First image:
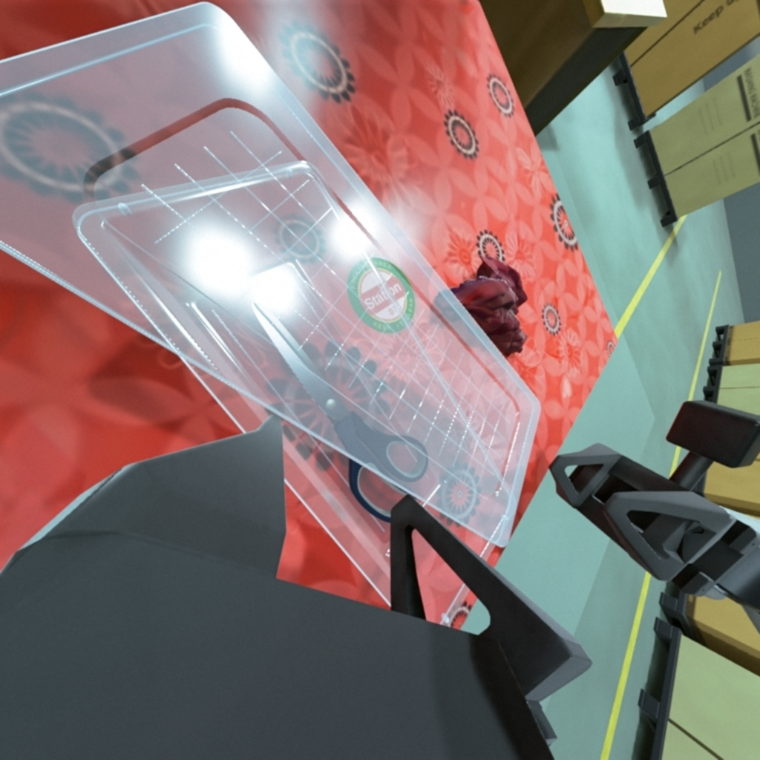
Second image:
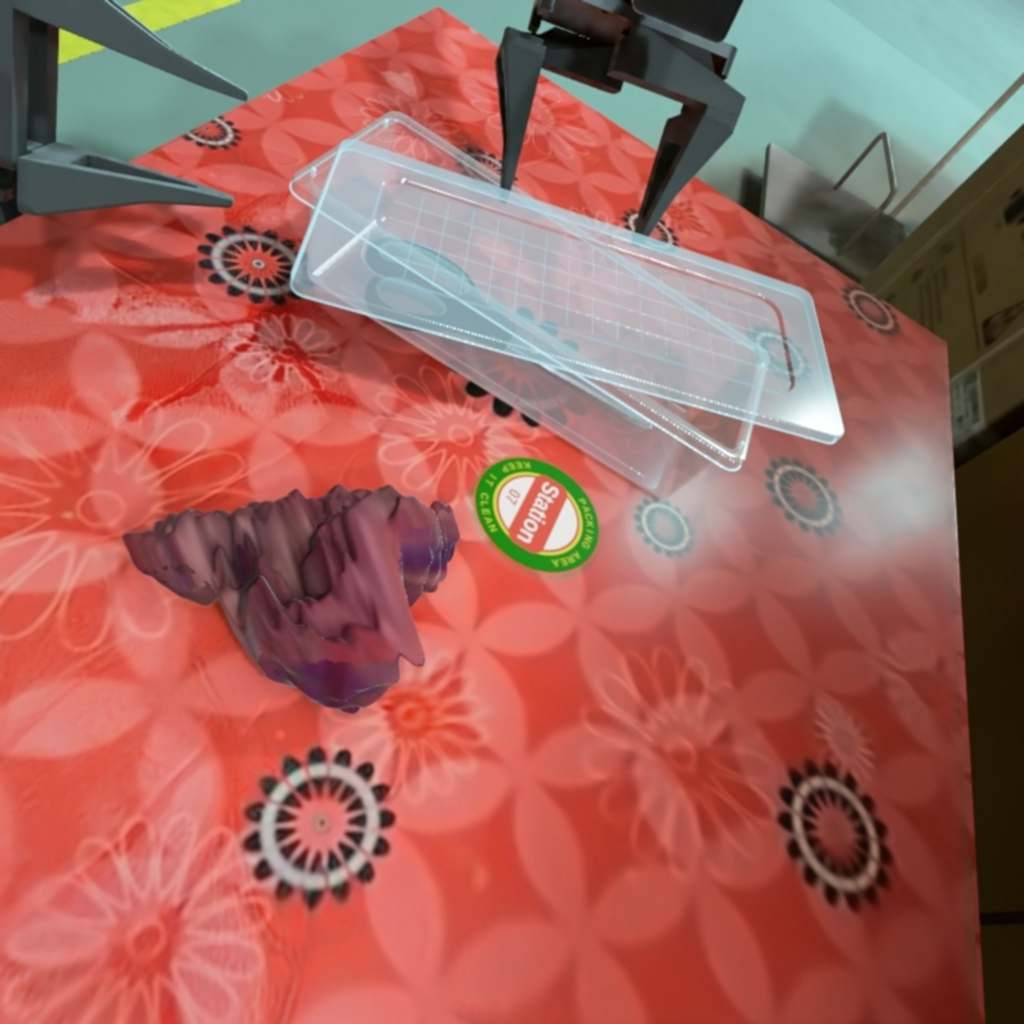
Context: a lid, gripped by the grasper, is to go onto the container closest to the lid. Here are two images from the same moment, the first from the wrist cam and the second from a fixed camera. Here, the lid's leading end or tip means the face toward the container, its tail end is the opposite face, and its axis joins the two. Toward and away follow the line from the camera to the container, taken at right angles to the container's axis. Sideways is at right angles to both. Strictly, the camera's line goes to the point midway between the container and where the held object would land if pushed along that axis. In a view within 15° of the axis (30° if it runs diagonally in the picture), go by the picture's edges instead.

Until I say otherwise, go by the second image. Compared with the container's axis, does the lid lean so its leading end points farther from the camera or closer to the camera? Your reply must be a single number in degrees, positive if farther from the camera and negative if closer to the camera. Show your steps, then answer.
Leading end at x=589, y=296
10 mm back along its center line: x=596, y=281
If it were straight, that would be at x=598, y=281
The difference has a component of 0.6 px closer to the camera
At about 1.07 px/mm, that's 0.6 / 1.07 = 0.6 mm
Its tail end leans asin(0.6 / 10) = 3° that way, so its leading end points farther from the camera
Answer: 3
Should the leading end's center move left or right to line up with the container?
Left
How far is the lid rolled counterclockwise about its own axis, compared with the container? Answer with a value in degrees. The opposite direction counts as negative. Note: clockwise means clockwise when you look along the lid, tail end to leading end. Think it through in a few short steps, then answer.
Across its leading end, its midline runs from x=316, y=212 to x=820, y=367
Matched to the container, that would run from x=353, y=162 to x=822, y=428
So it's rolled about 20° counterclockwise
Answer: 20
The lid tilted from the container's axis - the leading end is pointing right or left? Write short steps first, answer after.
Leading end at x=589, y=296
10 mm back along its center line: x=596, y=281
If it were straight, that would be at x=598, y=281
The difference has a component of 1.3 px left
At about 1.92 px/mm, that's 1.3 / 1.92 = 0.7 mm
Its tail end leans asin(0.7 / 10) = 4° that way, so its leading end points right
Answer: Right
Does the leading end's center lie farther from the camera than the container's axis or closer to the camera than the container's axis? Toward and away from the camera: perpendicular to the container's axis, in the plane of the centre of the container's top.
Closer
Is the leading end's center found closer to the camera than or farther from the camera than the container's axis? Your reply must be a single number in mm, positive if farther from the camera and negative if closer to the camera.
-24.3
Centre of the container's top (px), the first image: x=373, y=410
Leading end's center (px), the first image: x=394, y=353
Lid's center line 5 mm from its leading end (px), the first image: x=399, y=351
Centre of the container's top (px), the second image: x=557, y=275
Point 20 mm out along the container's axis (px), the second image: x=572, y=246
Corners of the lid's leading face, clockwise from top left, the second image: x=341, y=146, x=804, y=298, x=839, y=447, x=285, y=293
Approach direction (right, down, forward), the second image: [-0.37, 0.51, 0.78]
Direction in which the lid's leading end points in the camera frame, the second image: [-0.29, 0.49, 0.82]
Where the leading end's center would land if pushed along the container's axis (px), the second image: x=576, y=316
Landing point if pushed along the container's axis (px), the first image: x=381, y=358
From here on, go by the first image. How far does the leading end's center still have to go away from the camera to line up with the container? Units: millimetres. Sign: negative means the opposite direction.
-11.7
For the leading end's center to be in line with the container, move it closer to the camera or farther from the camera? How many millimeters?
Closer, 11.7 mm
